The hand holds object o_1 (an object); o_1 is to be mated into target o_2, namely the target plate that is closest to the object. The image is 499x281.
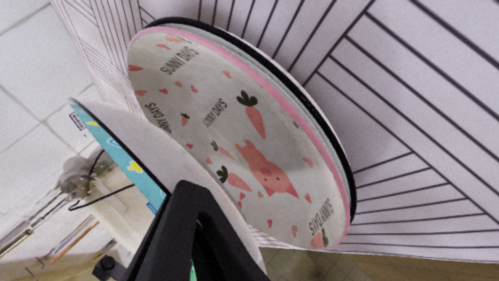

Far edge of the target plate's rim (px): (198, 182)
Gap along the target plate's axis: 24 mm

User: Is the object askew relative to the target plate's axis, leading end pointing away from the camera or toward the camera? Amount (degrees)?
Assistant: 0 degrees

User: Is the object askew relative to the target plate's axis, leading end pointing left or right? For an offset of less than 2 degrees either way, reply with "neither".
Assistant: Right

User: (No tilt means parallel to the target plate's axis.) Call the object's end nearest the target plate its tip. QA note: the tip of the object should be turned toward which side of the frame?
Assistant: Left
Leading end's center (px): (195, 186)
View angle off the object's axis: 77 degrees
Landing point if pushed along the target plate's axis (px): (215, 165)

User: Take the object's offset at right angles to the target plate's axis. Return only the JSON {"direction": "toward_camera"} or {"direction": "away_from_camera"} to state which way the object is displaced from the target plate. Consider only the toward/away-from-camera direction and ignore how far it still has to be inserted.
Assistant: {"direction": "away_from_camera"}

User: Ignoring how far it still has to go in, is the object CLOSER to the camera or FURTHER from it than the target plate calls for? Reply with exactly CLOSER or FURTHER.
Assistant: FURTHER
